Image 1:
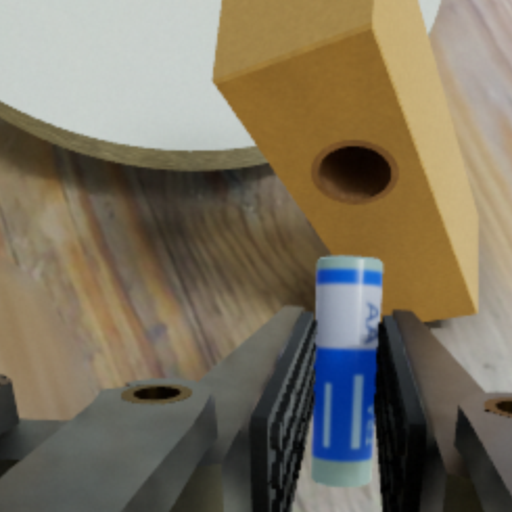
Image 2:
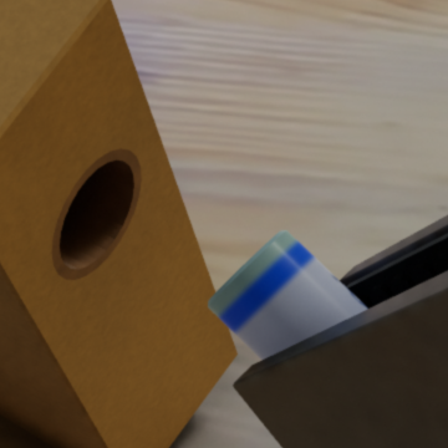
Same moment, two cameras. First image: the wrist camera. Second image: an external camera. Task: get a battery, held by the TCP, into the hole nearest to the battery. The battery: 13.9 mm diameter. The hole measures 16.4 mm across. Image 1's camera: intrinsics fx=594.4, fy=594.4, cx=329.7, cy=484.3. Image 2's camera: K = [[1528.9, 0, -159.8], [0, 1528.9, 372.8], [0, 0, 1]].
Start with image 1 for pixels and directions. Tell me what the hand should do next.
Swing the battery's back end 27° nearer to the camera, pivoting on its leading end. Move the battery 3.5 mm further from the camera. Then slide it straight in.
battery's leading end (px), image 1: [350, 259]
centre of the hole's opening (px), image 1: [354, 174]
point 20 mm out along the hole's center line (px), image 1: [350, 253]
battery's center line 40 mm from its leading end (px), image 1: [342, 446]
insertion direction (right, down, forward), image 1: [0.06, -0.97, 0.22]
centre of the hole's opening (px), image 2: [97, 215]
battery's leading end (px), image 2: [244, 266]
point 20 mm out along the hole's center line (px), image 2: [217, 274]
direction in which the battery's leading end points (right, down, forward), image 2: [-0.68, -0.71, 0.16]
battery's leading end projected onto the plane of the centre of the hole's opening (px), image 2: [98, 195]
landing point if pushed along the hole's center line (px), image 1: [355, 162]
